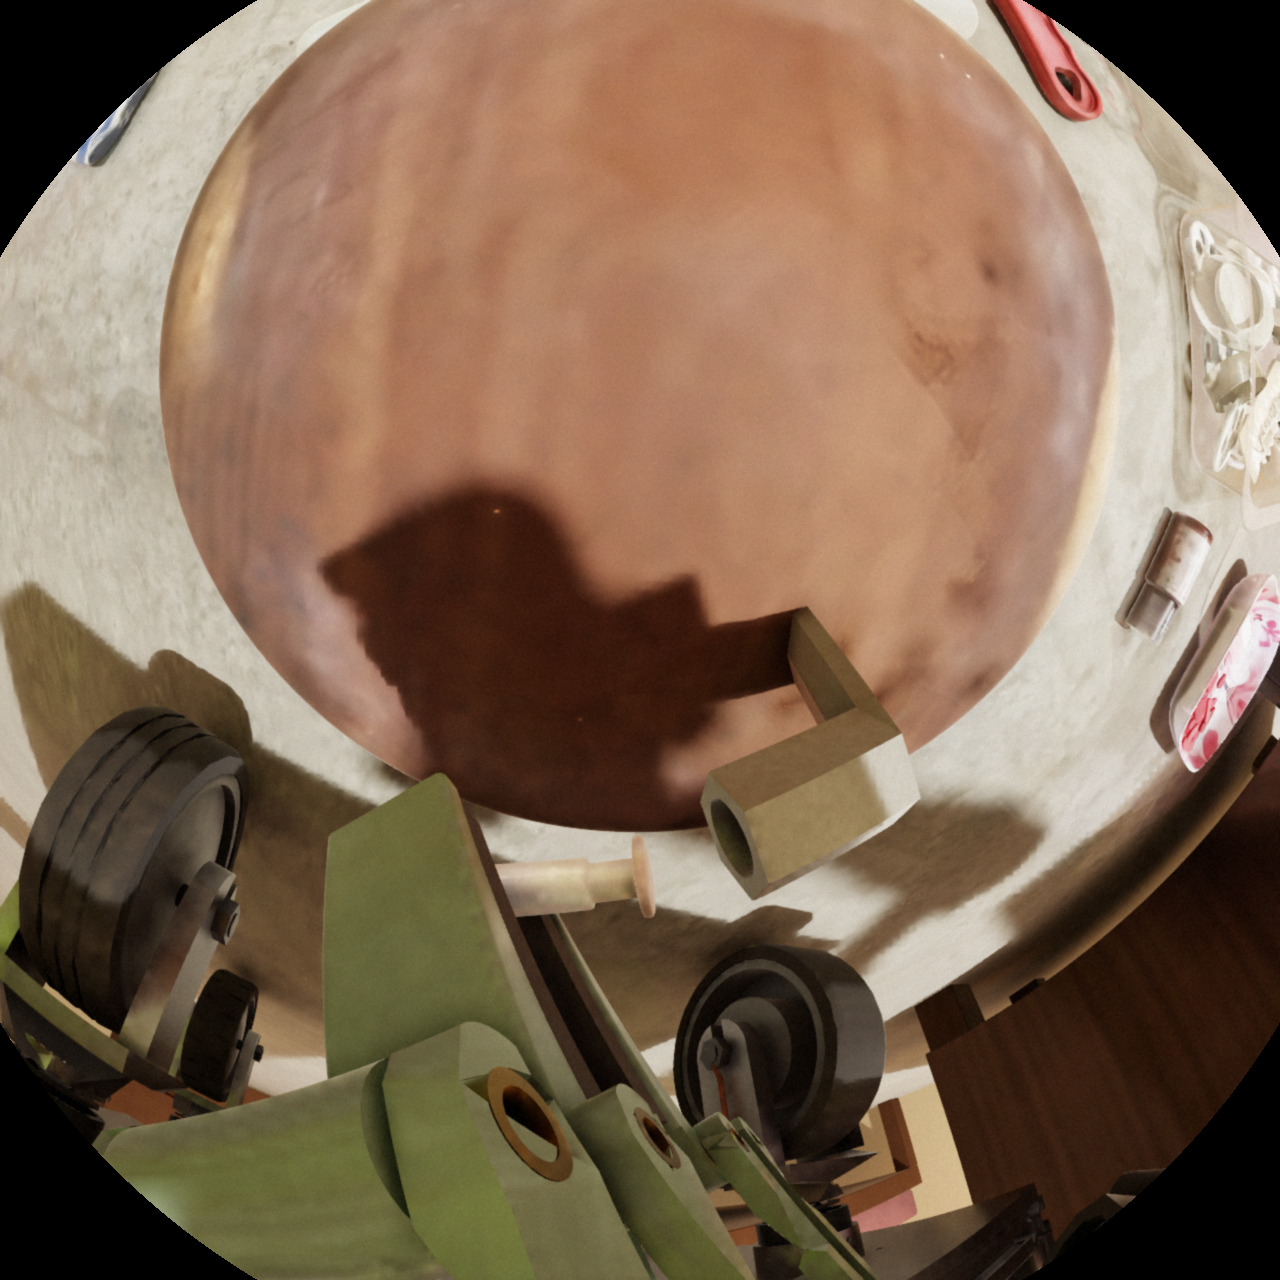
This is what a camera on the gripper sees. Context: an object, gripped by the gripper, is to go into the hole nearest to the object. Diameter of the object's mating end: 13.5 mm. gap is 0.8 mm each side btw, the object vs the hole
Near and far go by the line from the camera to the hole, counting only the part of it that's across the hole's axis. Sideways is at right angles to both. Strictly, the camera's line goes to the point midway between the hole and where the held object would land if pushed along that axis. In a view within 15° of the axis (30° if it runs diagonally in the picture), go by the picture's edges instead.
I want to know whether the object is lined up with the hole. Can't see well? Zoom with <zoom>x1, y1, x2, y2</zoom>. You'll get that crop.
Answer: <zoom>360, 640, 810, 1090</zoom>
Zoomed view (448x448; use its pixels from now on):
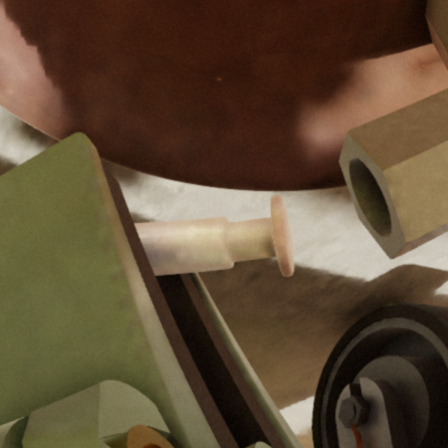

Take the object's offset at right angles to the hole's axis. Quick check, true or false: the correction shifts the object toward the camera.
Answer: False

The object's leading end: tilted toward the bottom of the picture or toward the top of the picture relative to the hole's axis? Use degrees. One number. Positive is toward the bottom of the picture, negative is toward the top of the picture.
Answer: 13

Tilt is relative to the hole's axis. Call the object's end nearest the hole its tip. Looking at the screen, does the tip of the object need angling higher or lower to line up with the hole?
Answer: Higher

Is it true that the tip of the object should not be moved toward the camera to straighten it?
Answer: Yes

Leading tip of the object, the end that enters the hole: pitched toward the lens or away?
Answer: Toward the lens

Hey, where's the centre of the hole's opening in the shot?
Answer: x=369, y=198

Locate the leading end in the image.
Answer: x=290, y=234

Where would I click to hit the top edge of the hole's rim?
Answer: x=351, y=158

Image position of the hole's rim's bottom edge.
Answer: x=387, y=237

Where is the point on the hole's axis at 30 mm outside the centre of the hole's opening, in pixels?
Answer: x=200, y=263

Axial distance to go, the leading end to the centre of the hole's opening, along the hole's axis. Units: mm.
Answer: 15.0 mm

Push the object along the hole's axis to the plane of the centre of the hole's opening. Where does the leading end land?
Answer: x=374, y=199
